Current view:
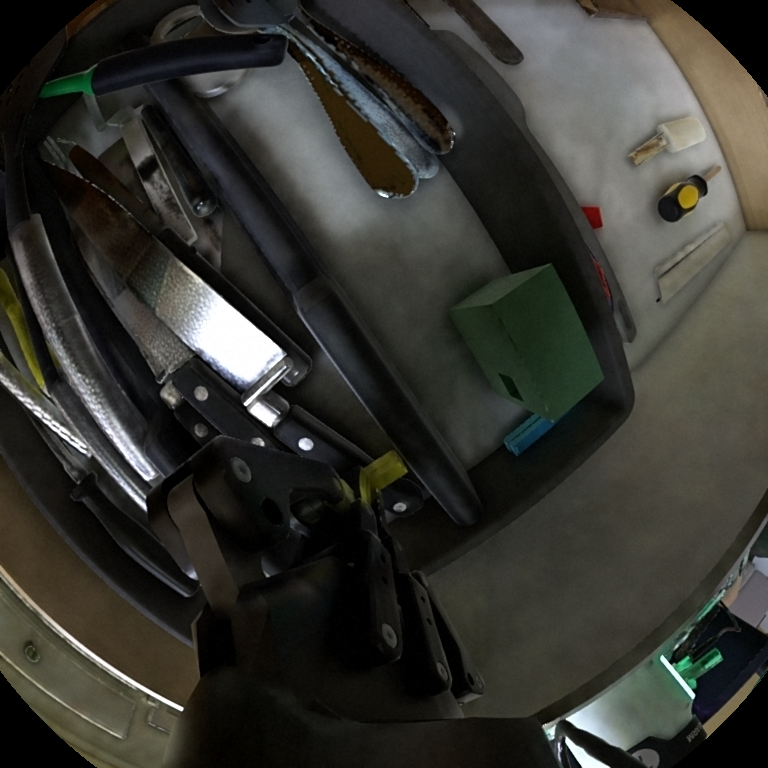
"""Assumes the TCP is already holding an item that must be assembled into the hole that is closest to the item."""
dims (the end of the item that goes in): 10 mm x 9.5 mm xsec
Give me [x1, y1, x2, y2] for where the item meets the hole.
[320, 300, 570, 550]
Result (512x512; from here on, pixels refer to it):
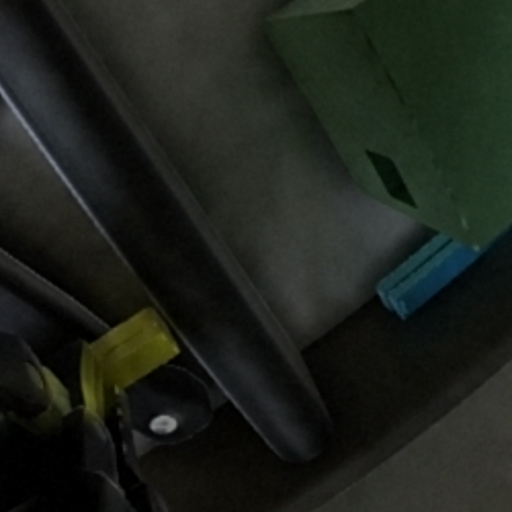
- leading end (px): x=165, y=328
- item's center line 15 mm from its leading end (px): x=112, y=362
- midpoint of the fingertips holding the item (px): x=69, y=387
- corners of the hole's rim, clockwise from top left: x=363, y=148, x=391, y=158, x=419, y=210, x=390, y=196
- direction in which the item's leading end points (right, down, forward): [0.83, -0.56, -0.03]
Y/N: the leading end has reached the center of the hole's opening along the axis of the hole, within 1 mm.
no
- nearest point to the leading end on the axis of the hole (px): x=169, y=335
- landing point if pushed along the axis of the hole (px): x=383, y=174
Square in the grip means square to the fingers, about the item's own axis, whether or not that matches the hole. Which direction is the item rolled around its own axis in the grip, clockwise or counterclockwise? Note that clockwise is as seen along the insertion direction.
clockwise
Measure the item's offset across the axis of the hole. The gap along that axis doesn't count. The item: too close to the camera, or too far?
Too far
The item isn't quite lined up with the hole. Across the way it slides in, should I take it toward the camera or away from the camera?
toward
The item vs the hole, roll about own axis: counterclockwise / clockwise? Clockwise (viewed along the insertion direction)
clockwise
